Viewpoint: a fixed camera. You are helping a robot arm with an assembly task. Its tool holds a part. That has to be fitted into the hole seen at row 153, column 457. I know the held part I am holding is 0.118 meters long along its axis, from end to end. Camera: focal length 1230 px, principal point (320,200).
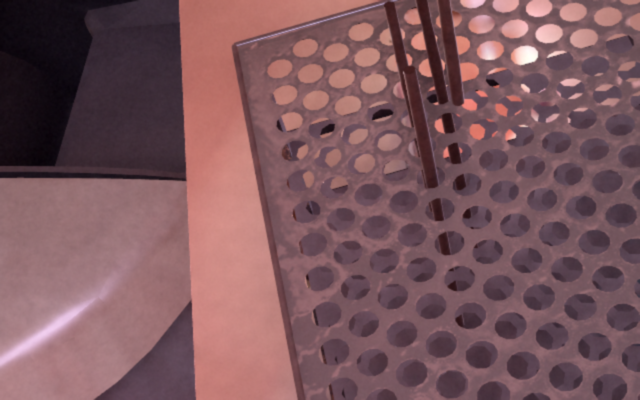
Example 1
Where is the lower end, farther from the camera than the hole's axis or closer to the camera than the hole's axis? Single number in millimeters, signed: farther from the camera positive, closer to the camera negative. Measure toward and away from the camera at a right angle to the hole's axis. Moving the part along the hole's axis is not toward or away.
-3.2
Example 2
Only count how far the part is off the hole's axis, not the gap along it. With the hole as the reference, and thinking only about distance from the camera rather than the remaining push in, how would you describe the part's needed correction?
Further from the camera
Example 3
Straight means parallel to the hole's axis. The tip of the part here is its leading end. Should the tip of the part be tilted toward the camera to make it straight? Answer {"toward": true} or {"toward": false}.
{"toward": false}
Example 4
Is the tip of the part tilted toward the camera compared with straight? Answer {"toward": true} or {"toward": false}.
{"toward": true}
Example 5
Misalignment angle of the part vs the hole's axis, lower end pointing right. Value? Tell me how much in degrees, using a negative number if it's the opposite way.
-2.0
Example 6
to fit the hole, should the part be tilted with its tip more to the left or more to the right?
right
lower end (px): (458,101)
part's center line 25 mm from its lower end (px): (448,29)
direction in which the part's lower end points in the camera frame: [0.18, 0.66, 0.72]
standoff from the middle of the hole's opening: 24.3 mm
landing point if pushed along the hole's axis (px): (469,159)
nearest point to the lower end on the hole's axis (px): (446,95)
